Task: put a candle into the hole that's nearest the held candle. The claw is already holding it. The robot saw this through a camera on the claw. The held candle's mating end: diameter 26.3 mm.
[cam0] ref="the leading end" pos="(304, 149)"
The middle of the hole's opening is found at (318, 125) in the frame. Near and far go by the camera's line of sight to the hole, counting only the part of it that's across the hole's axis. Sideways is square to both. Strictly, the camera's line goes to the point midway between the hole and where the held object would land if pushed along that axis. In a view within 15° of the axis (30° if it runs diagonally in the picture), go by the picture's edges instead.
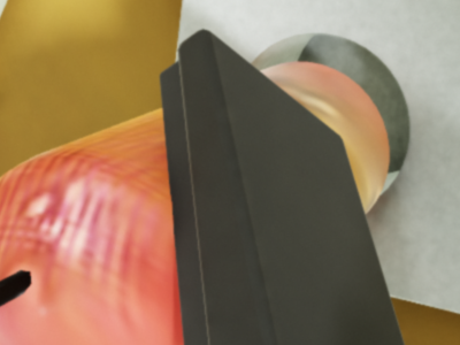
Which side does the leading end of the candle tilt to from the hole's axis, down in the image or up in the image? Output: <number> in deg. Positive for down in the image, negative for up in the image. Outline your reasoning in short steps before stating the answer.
Leading end at (304, 149)
50 mm back along its center line: (159, 231)
If it were straight, that would be at (164, 238)
The difference has a component of 8.7 px up in the image
At about 8.97 px/mm, that's 8.7 / 8.97 = 1.0 mm
Its rear end leans asin(1.0 / 50) = 1° that way, so its leading end points down in the image
Answer: 1

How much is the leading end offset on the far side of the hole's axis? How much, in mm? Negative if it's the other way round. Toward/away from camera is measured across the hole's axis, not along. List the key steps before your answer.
Leading end at (304, 149), hole at (318, 125)
Gap along the axis ≈ 0.4 mm
Pushed straight in, it lands at (305, 148)
Its miss has a component of 23.4 px farther from the camera
Scale that way ≈ 6.4 px/mm
Offset = 23.4 / 6.4 = 3.7 mm
Answer: 3.7

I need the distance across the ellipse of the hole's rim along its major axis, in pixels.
186 px

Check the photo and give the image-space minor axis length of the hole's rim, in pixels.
173 px

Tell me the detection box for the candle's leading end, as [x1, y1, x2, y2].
[222, 60, 391, 235]

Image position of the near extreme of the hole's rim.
(395, 77)

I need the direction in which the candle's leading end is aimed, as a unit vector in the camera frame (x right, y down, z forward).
[0.36, -0.21, 0.91]

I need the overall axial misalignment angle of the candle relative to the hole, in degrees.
1°
